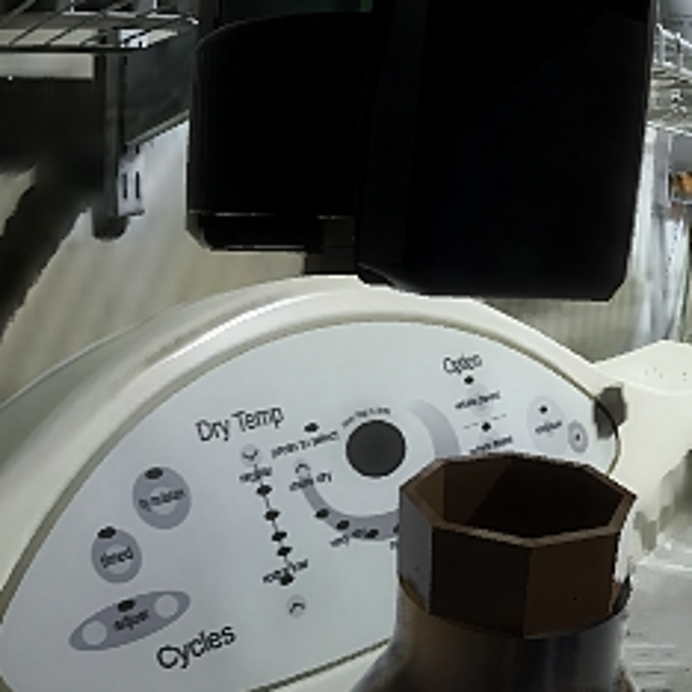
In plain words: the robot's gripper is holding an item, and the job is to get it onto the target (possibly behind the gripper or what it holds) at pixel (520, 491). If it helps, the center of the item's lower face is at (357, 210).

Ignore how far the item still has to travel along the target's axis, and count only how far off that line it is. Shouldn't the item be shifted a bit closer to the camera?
No

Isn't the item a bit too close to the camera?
Yes

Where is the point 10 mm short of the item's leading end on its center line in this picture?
(362, 101)

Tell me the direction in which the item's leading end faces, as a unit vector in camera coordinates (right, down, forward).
[-0.05, 0.94, 0.34]

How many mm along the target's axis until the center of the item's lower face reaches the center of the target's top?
28.6 mm

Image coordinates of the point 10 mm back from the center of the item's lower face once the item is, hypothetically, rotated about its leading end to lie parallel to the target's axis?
(361, 101)

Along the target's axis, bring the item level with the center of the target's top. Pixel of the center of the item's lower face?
(354, 501)

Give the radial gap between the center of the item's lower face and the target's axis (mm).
17.5
